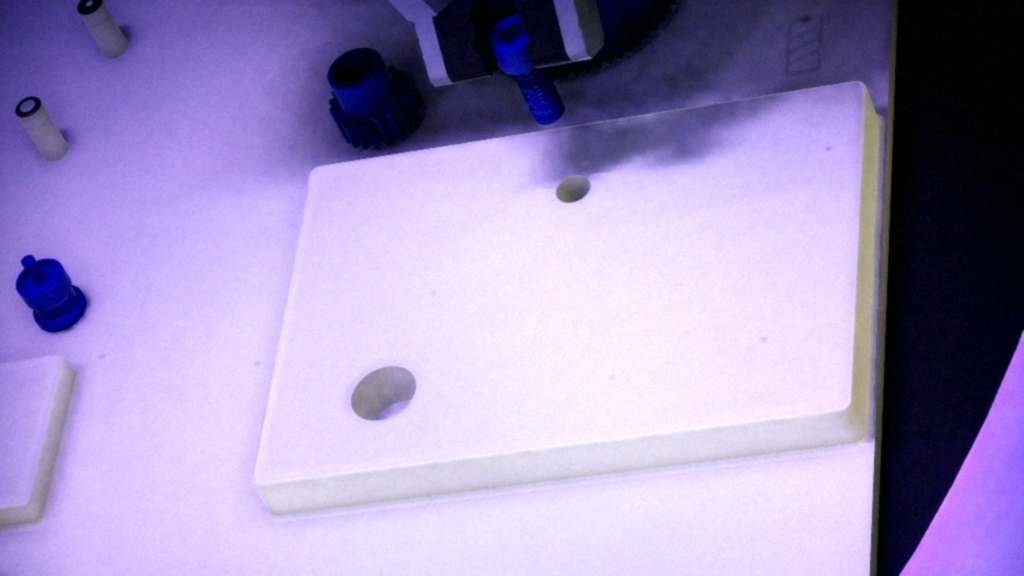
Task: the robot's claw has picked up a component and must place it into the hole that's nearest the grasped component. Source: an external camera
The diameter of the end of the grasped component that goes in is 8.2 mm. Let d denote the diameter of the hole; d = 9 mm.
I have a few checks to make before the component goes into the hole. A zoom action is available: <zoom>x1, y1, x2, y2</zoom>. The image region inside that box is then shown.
<zoom>400, 10, 690, 300</zoom>
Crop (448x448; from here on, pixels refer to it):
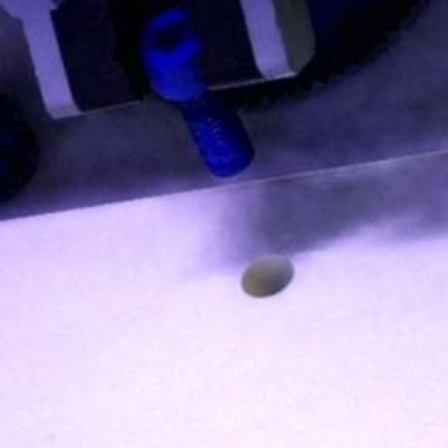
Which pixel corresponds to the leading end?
(230, 158)
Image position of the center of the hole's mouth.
(267, 276)
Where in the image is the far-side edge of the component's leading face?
(223, 143)
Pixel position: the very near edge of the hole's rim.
(275, 293)
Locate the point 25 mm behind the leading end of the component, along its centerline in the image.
(178, 51)
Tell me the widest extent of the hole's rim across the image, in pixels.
55 px
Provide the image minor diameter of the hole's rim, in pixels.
38 px
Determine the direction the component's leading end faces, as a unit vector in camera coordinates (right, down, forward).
[0.33, 0.63, 0.70]
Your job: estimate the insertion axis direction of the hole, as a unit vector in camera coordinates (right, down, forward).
[0.32, 0.64, 0.70]
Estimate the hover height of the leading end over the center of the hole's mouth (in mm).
24.9 mm
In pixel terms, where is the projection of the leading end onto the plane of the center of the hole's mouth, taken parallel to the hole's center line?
(278, 261)
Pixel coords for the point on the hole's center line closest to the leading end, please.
(219, 173)
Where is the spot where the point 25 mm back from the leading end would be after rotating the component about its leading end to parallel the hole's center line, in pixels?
(180, 50)
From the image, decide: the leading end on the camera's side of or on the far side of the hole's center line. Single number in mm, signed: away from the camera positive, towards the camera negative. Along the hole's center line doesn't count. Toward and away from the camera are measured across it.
2.0
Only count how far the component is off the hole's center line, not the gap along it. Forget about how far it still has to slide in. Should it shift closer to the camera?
Yes
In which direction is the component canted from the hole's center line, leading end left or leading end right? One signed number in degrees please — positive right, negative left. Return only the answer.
1
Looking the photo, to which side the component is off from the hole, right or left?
Right
